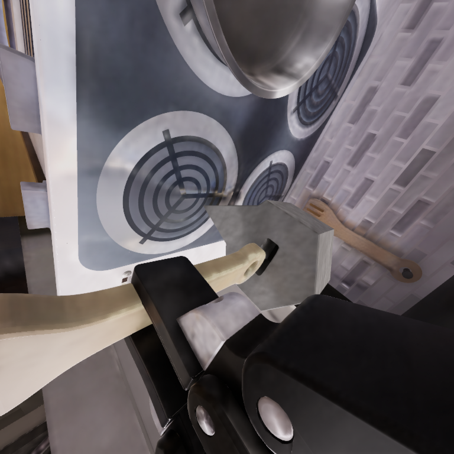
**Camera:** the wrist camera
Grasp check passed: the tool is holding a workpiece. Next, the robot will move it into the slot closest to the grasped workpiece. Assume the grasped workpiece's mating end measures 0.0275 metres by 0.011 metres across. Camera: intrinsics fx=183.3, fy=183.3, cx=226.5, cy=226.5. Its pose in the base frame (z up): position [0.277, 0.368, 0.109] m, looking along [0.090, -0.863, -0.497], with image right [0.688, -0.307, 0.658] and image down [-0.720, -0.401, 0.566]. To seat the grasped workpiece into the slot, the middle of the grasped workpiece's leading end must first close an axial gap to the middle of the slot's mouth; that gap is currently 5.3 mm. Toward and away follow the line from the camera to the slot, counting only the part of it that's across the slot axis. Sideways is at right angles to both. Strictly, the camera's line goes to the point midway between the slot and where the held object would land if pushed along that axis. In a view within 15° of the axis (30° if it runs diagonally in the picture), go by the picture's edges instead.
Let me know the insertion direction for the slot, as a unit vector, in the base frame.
[0.54, -0.84, 0.00]
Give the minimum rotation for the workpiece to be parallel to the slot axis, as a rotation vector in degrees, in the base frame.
[1, 1, 0]
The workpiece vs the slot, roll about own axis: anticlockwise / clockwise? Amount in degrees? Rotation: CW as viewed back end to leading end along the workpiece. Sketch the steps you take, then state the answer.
Across its leading end, its midline runs from (252, 254) to (262, 264)
Matched to the slot, that would run from (251, 254) to (262, 264)
So it's rolled about 1° clockwise
Final answer: Clockwise, 1 degree
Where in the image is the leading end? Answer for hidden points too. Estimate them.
(257, 259)
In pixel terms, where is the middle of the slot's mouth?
(263, 257)
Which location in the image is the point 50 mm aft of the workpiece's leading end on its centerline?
(204, 277)
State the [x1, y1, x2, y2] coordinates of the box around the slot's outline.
[248, 236, 280, 277]
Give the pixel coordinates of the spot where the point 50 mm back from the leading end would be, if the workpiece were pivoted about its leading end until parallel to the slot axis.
(205, 278)
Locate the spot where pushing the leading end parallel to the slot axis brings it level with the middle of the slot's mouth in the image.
(260, 258)
